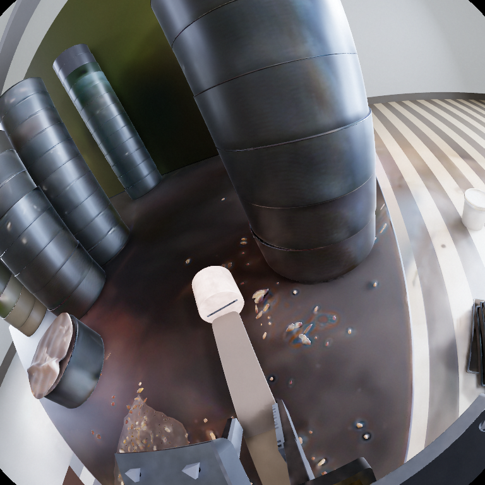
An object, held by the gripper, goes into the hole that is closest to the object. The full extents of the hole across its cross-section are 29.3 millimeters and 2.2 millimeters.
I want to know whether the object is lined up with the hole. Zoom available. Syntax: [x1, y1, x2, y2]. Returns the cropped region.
[160, 300, 290, 430]
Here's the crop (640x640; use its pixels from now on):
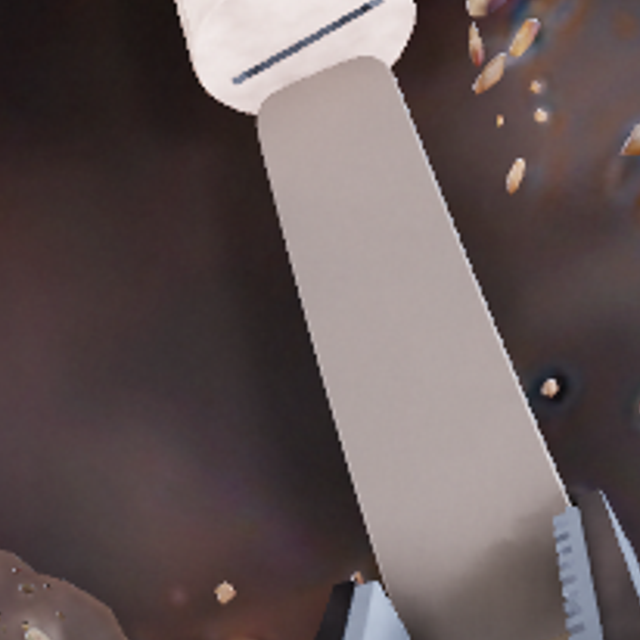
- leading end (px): (315, 74)
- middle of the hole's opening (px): (306, 41)
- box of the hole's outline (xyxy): [242, 2, 372, 78]
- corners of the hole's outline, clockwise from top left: (242, 73), (367, 2), (372, 8), (247, 78)
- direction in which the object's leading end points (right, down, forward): [-0.29, -0.52, 0.81]
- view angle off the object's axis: 51.3°
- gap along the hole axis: 0.0089 m
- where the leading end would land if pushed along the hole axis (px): (303, 41)
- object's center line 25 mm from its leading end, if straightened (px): (355, 173)
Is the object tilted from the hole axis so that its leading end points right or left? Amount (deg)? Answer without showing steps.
3.0° right
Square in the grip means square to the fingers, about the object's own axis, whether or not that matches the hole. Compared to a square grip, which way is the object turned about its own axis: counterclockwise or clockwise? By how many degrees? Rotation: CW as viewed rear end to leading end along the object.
1.3° clockwise
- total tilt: 3.0°
